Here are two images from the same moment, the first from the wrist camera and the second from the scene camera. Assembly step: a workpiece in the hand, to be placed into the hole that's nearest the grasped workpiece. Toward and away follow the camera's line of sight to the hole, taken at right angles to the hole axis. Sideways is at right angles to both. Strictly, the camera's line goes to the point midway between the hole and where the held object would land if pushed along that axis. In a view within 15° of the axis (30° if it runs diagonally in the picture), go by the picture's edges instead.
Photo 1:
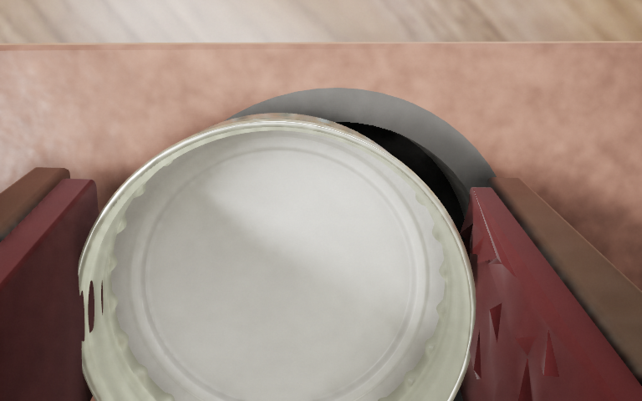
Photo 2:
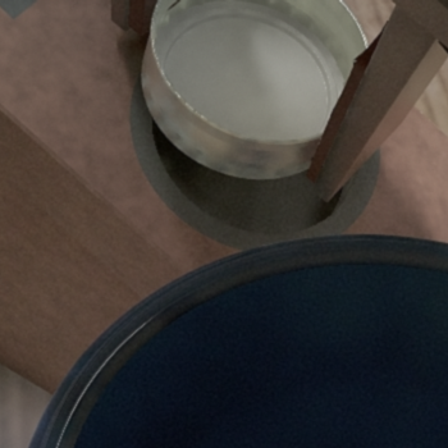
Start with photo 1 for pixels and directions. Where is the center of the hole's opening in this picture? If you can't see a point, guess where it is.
(333, 286)

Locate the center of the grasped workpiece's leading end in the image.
(279, 279)

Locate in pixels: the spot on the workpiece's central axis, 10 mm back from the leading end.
(277, 309)

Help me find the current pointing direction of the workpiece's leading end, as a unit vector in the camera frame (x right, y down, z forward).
[-0.03, -0.20, 0.98]

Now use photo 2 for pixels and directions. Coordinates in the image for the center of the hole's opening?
(259, 131)

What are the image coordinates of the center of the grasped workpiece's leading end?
(246, 89)

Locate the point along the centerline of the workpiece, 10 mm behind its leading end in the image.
(259, 57)

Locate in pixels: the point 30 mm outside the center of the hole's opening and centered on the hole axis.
(316, 52)

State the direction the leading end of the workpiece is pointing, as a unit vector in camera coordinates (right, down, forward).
[-0.31, 0.44, 0.84]

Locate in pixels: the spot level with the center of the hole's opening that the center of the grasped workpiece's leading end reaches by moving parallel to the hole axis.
(240, 98)

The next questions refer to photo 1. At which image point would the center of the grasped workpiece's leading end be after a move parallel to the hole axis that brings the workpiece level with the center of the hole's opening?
(276, 269)

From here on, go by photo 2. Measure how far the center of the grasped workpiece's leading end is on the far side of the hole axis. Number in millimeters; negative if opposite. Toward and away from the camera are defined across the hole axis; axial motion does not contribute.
4

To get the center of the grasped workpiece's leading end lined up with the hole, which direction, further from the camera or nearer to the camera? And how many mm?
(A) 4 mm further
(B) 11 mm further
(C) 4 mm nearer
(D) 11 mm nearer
C

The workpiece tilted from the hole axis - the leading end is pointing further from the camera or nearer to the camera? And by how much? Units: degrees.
2.6° nearer

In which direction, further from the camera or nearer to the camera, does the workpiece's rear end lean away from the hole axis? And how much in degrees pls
2.6° further

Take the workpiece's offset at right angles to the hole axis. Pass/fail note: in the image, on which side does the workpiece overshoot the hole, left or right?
Left

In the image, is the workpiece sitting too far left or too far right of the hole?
Left

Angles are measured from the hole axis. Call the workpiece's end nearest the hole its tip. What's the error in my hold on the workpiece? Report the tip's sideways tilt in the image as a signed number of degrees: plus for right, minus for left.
6.4°
